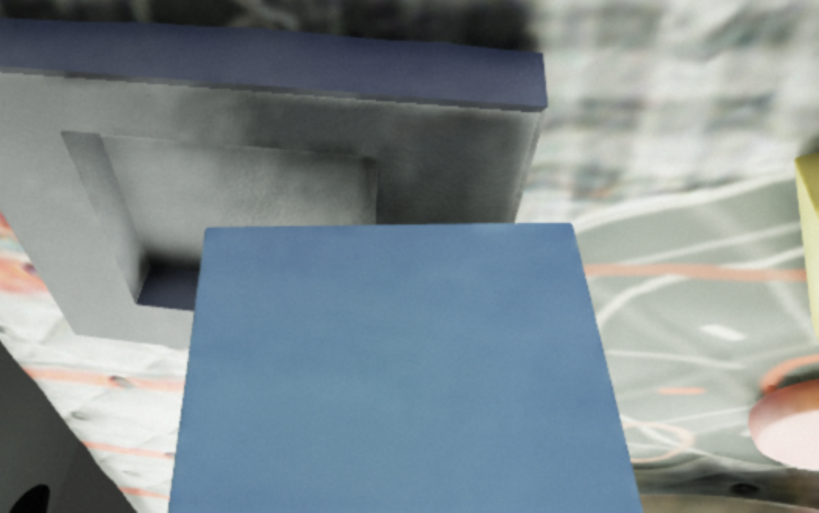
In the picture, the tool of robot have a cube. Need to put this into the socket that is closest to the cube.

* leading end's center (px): [381, 309]
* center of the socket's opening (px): [235, 244]
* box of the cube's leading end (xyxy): [204, 220, 573, 369]
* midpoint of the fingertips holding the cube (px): [392, 439]
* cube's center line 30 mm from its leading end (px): [388, 466]
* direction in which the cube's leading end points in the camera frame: [0.01, -0.81, 0.59]
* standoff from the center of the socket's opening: 1.3 cm
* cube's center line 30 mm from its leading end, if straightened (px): [364, 460]
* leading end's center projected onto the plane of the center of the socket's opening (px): [386, 255]
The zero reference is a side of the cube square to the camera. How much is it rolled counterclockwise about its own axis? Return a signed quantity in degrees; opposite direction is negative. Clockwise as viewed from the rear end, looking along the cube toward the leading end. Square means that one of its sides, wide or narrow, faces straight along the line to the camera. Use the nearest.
-3
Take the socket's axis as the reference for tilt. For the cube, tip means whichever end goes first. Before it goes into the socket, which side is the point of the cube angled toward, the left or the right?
It's angled toward the left.
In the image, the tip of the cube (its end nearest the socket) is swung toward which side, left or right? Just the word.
left
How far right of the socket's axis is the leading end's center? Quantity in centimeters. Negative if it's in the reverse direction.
3.2
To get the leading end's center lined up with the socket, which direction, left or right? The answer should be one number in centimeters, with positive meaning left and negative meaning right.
3.2
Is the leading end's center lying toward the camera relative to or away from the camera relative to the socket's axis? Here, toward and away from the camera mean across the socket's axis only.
toward
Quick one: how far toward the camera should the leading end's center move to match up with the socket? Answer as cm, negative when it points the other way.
-0.7
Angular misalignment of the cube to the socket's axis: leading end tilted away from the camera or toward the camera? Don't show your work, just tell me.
toward
